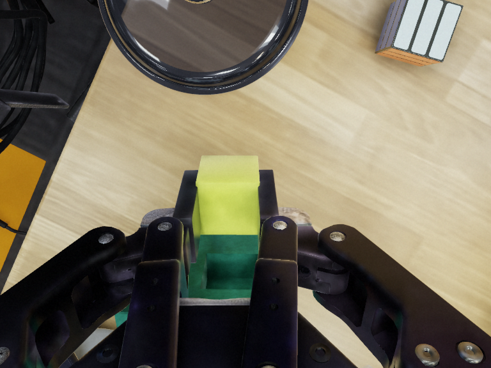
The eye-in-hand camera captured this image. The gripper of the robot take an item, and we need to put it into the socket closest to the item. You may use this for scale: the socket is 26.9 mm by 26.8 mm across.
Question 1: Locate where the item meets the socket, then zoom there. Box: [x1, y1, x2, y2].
[120, 120, 310, 310]
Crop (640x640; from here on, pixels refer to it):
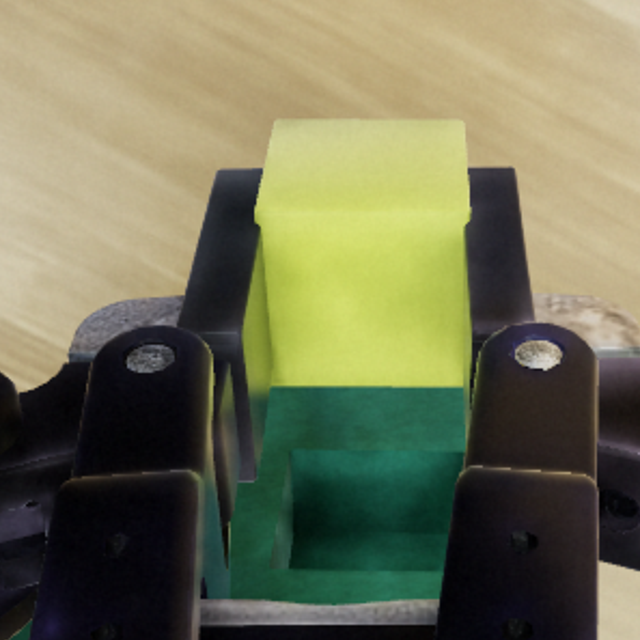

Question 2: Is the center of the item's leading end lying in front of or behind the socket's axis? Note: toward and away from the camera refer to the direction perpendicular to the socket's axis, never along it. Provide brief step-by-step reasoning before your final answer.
Leading end at (369, 331), socket at (374, 506)
Gap along the axis ≈ 26.0 mm
Pushed straight in, it lands at (371, 485)
Its miss has a component of 22.0 px away from the viewer
Scale that way ≈ 4.38 px/mm
Offset = 22.0 / 4.38 = 5.0 mm
So: Behind

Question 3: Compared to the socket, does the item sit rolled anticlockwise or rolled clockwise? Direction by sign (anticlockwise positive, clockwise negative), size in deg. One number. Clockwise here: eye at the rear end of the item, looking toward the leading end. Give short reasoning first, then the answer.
Across its leading end, its midline runs from (274, 331) to (463, 332)
Matched to the socket, that would run from (275, 330) to (463, 333)
So it's rolled about 1° anticlockwise
So: 1

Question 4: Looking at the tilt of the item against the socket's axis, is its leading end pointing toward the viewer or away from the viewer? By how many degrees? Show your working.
If it were straight, the item would be seen about 59° from end-on
It's seen about 56° from end-on
Its rear end leans 59 - 56 = 3° toward the viewer, so its leading end points away from the viewer
So: Away, 3°
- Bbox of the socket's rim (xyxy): [268, 449, 470, 572]
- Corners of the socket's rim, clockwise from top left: (290, 449), (467, 451), (470, 572), (268, 569)
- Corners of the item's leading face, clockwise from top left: (283, 281), (461, 281), (466, 388), (265, 388)
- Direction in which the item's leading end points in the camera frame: [0.00, 0.87, 0.49]
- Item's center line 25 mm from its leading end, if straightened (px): (366, 165)
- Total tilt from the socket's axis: 3°
